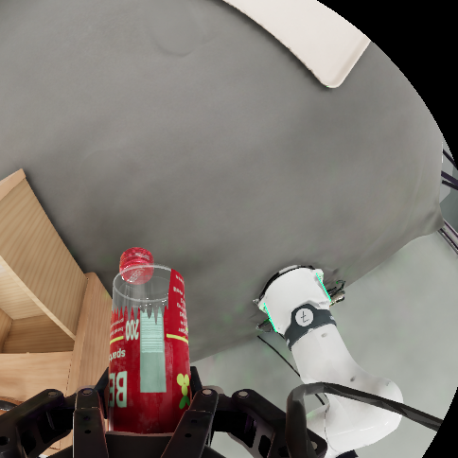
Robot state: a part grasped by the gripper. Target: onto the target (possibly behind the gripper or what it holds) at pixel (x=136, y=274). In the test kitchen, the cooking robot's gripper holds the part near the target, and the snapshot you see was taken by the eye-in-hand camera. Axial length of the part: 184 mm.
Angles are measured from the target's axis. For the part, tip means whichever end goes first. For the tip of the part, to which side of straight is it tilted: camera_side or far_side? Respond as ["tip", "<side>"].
["tip", "camera_side"]

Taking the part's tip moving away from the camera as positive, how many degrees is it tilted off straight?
-11°

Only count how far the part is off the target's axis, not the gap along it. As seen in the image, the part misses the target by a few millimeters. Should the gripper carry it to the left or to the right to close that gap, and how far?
To the left, 9 mm
